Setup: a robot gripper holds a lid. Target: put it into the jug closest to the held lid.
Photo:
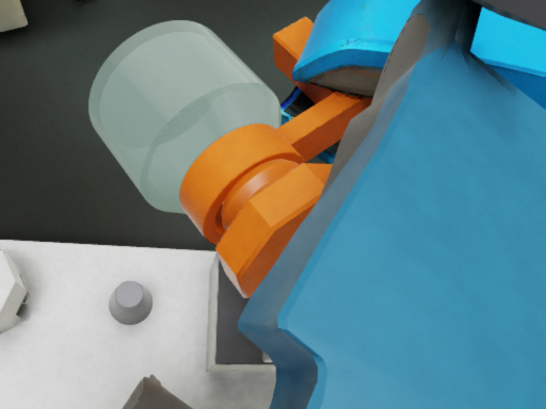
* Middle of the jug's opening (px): [256, 200]
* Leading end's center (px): [258, 192]
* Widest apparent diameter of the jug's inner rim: 99 px
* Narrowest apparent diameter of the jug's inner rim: 45 px
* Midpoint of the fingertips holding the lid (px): [295, 235]
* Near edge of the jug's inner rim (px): [240, 182]
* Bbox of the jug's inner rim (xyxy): [214, 163, 295, 235]
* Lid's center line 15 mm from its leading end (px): [287, 226]
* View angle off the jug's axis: 63°
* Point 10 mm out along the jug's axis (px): [275, 222]
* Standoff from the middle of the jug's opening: 1 mm
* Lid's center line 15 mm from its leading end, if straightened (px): [287, 226]
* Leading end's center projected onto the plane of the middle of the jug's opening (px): [257, 191]
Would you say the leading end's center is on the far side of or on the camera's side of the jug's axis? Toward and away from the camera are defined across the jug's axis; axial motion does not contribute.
Camera's side
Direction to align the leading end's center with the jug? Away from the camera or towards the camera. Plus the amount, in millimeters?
Away, 5 mm
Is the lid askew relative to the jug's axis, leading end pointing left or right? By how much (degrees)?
0°
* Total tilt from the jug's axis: 0°
